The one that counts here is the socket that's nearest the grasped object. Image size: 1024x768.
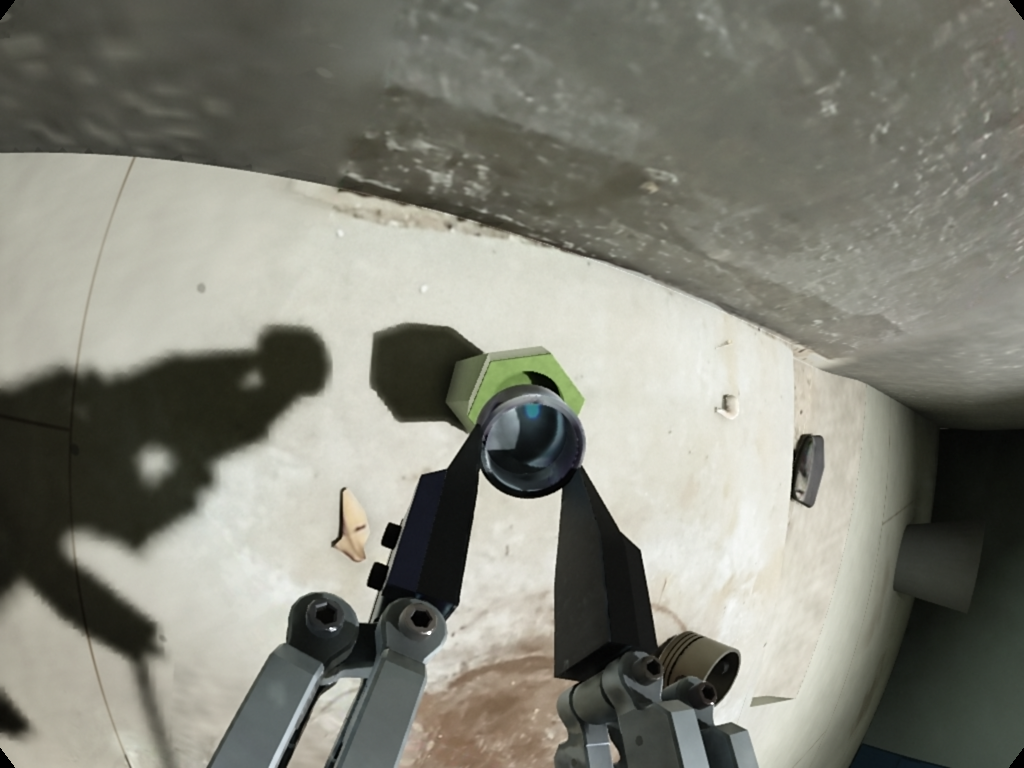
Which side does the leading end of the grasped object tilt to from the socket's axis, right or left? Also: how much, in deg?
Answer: Left, 2°
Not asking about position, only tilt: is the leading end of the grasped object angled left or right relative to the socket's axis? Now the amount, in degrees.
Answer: Left, 2°
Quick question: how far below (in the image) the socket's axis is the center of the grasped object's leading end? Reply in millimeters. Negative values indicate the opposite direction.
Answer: -3.8
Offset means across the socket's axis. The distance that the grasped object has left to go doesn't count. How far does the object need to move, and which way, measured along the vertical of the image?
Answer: 3.8 mm toward the bottom
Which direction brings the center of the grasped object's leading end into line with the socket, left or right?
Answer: Right
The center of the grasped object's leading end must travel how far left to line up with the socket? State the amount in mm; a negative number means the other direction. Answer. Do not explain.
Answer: -5.4
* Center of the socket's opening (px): (527, 408)
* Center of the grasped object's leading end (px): (524, 432)
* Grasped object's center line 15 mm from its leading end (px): (530, 448)
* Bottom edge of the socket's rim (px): (526, 444)
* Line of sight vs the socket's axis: 15°
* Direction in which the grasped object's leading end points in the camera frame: [-0.10, -0.18, 0.98]
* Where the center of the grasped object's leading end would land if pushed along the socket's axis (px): (513, 399)
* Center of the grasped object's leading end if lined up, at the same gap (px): (541, 443)
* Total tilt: 2°
